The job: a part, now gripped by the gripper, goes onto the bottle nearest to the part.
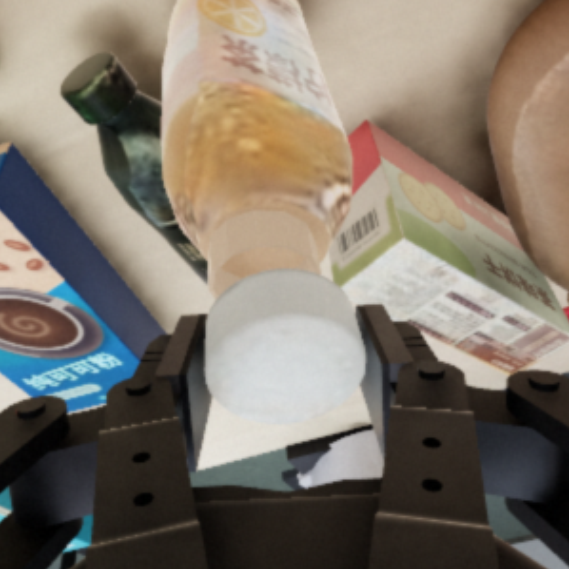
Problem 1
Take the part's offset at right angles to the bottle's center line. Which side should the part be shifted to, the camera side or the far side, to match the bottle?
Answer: The far side, 6.3 mm.

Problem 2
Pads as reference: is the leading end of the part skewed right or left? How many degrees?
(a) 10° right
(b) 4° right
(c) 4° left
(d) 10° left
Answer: c

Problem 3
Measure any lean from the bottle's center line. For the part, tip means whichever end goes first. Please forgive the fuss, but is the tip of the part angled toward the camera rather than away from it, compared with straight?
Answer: No

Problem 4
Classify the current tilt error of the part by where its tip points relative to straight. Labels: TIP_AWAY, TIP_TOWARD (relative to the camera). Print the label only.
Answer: TIP_AWAY
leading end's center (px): (279,325)
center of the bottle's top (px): (265,282)
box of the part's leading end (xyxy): [205, 267, 353, 375]

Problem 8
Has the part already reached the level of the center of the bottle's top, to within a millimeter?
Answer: no
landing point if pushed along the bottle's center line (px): (273,267)
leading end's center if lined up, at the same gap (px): (270,339)
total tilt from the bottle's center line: 10°
